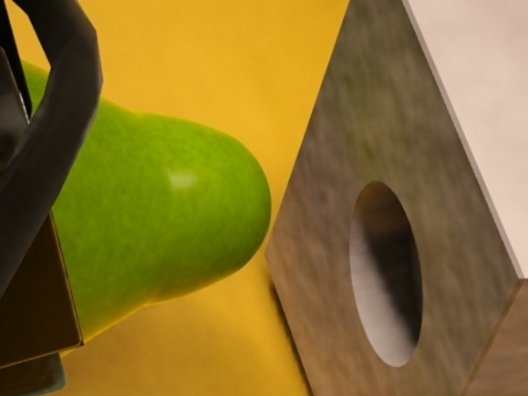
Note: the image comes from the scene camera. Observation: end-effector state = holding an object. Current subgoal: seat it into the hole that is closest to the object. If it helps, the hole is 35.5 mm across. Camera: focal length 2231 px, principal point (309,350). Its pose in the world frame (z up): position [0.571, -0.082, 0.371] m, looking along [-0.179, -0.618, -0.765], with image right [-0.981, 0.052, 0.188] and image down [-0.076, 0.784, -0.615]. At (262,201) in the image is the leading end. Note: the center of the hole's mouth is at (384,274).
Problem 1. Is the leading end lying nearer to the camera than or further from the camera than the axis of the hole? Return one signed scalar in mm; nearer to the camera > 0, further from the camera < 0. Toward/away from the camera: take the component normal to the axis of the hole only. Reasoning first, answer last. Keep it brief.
Leading end at (262,201), hole at (384,274)
Gap along the axis ≈ 16.4 mm
Pushed straight in, it lands at (339,192)
Its miss has a component of 34.3 px further from the camera
Scale that way ≈ 1.89 px/mm
Offset = 34.3 / 1.89 = 18.1 mm
=> -18.1
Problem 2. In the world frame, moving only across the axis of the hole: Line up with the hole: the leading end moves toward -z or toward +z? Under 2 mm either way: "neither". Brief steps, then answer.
Move toward the bottom of the picture ≈ 16.7 mm, along [-0.21, 0.75, -0.62]
Move further from the camera ≈ -18.2 mm, along [0.17, -0.60, -0.78]
z: 16.7 × -0.62 + -18.2 × -0.78 = 3.8 mm
=> +z
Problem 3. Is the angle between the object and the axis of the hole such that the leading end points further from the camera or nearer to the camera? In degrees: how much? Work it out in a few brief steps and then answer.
Leading end at (262,201)
30 mm back along its center line: (117,210)
If it were straight, that would be at (114,219)
The difference has a component of 3.1 px nearer to the camera
At about 1.39 px/mm, that's 3.1 / 1.39 = 2.2 mm
Its back end leans asin(2.2 / 30) = 4° that way, so its leading end points further from the camera
=> further, 4°
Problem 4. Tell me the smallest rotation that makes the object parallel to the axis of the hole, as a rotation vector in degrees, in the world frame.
[-1, 5, 0]
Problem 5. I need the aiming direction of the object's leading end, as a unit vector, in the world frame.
[-0.96, -0.27, -0.09]
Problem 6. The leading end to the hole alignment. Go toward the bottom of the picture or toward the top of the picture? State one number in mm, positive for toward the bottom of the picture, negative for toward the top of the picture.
16.7
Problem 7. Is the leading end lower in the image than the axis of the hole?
no
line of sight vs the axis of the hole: 68°
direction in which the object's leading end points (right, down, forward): [0.91, -0.08, 0.41]
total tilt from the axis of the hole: 5°
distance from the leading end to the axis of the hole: 24.7 mm
